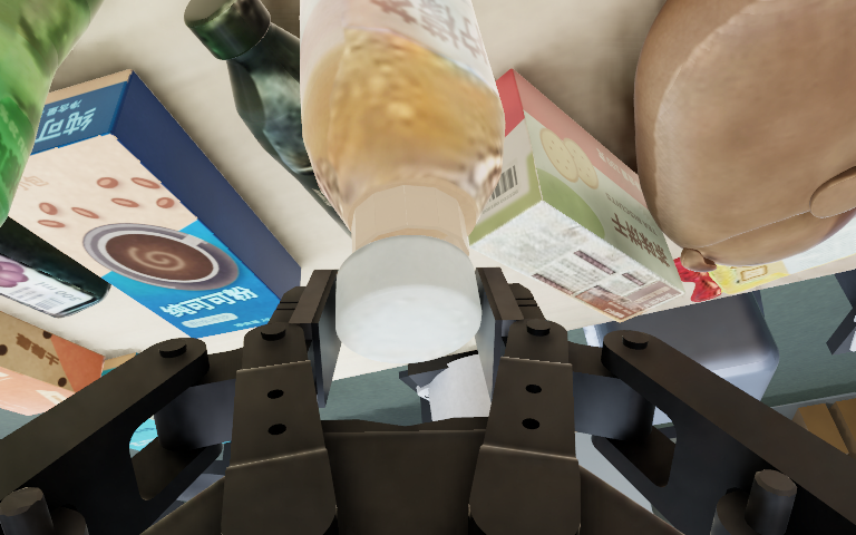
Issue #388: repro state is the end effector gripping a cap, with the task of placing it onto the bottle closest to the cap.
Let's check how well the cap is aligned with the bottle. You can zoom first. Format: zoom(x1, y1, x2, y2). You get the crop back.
zoom(270, 160, 530, 420)
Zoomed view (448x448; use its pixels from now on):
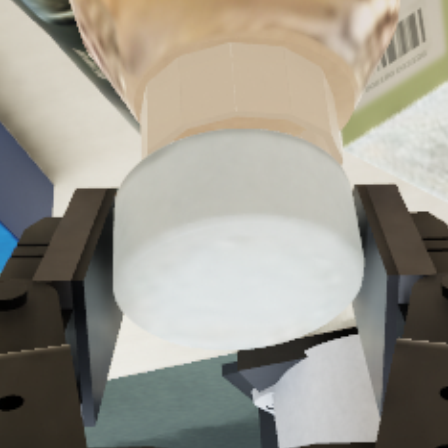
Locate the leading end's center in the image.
(233, 204)
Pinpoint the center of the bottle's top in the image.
(243, 171)
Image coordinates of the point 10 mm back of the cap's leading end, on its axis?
(237, 255)
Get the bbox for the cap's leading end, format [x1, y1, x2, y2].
[114, 126, 350, 269]
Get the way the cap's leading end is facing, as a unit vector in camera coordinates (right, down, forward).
[-0.09, -0.79, 0.61]
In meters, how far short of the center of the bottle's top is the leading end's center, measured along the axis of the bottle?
0.0049 m
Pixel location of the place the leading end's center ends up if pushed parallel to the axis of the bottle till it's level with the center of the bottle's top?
(231, 179)
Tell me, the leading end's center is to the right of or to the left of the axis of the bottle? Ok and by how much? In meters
0.0020 m left
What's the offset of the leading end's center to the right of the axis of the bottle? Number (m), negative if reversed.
-0.0020
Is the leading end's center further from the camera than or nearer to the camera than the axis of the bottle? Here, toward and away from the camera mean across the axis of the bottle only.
further
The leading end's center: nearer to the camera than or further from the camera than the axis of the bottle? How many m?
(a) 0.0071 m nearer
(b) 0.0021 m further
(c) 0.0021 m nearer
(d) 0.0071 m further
b
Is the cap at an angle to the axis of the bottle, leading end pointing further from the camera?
yes
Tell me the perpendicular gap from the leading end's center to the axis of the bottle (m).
0.0029
